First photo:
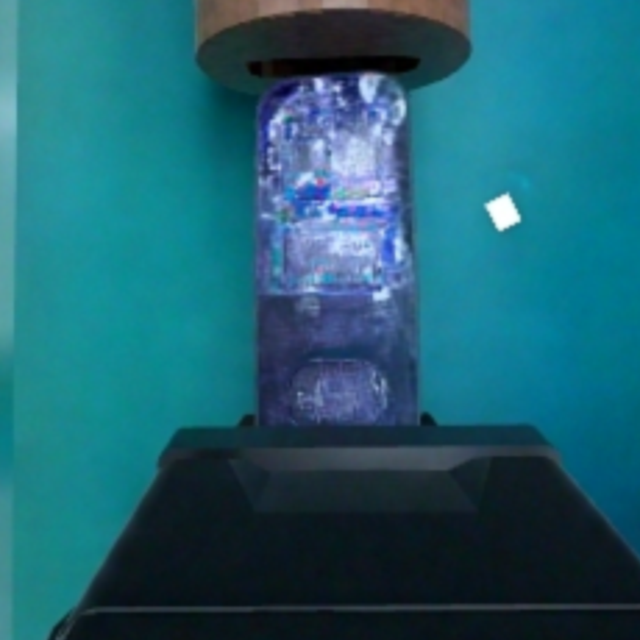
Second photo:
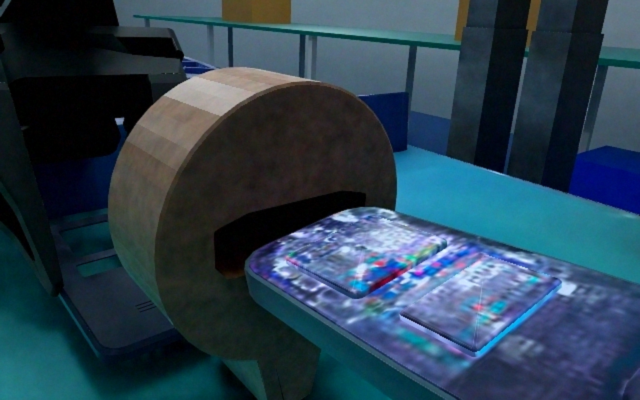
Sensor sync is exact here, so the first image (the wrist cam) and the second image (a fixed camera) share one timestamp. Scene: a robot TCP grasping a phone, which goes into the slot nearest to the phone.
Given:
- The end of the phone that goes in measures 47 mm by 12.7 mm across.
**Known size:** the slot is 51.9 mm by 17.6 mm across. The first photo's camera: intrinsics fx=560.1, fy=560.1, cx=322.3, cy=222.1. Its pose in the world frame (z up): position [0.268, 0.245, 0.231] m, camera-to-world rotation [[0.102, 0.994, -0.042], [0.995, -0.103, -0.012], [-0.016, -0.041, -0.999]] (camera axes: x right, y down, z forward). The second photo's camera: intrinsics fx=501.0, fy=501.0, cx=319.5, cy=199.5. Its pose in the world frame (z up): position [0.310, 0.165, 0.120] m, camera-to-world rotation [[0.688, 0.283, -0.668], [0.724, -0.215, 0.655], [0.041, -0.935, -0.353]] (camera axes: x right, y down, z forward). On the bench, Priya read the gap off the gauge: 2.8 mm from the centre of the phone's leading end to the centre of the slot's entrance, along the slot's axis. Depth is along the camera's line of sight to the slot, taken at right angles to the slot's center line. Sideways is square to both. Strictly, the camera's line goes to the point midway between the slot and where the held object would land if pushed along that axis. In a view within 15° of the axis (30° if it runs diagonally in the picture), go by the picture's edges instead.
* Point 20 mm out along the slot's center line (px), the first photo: (334, 131)
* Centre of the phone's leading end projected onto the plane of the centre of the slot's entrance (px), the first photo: (332, 69)
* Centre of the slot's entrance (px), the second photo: (297, 230)
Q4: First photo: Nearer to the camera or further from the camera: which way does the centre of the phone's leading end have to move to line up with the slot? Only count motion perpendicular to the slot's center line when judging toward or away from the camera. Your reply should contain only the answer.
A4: Nearer
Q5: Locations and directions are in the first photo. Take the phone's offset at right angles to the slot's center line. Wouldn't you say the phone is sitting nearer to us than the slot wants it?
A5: No
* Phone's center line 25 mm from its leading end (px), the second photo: (365, 269)
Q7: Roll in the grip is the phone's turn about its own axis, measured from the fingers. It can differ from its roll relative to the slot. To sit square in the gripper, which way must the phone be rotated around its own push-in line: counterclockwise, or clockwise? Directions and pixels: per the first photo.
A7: It must be rotated clockwise, by 9 degrees.
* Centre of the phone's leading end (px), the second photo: (303, 241)
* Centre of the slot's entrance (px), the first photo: (332, 66)
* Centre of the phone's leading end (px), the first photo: (332, 78)
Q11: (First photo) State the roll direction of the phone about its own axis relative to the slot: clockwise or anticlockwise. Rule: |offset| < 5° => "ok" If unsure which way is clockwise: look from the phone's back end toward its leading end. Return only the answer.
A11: Anticlockwise
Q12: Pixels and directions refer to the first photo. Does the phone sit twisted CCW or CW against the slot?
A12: It sits twisted 8° CCW.
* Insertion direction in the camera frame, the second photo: [-0.63, -0.30, 0.72]
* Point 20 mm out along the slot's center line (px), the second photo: (345, 257)
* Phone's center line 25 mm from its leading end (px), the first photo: (333, 157)
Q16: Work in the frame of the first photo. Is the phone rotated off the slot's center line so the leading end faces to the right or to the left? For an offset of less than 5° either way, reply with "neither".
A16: neither
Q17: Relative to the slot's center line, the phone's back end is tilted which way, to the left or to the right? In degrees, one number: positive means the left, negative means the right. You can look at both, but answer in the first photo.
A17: 0
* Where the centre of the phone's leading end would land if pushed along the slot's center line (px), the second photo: (296, 238)
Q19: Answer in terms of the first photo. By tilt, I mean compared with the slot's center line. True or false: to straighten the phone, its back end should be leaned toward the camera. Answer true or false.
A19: false
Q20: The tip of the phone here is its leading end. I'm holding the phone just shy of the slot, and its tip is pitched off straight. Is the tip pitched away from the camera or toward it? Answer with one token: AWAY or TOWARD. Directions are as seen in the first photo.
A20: AWAY
